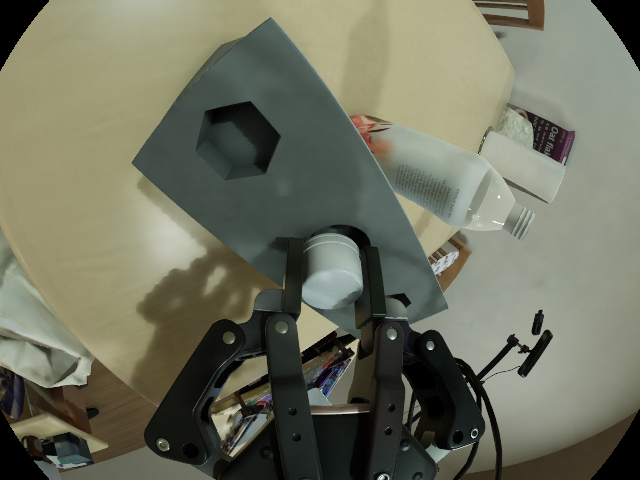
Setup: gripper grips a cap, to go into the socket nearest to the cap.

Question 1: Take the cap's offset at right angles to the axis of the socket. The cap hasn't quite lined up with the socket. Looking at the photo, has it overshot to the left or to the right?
It has overshot to the left.

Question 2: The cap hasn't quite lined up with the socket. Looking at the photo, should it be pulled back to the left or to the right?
It should be pulled back to the right.

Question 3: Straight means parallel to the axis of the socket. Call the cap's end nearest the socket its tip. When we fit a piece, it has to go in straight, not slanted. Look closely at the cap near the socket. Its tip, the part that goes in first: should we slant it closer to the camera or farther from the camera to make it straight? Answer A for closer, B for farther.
A

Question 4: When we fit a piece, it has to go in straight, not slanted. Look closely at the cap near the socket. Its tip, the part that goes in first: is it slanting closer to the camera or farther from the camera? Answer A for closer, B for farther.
B
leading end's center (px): [328, 257]
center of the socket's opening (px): [337, 250]
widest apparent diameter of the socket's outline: 68 px
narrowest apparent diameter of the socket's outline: 47 px
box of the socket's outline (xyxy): [302, 224, 370, 272]
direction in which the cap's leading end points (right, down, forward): [-0.04, -0.64, 0.77]
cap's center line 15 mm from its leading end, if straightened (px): [330, 280]
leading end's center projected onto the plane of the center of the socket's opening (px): [328, 252]
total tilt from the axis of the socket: 4°
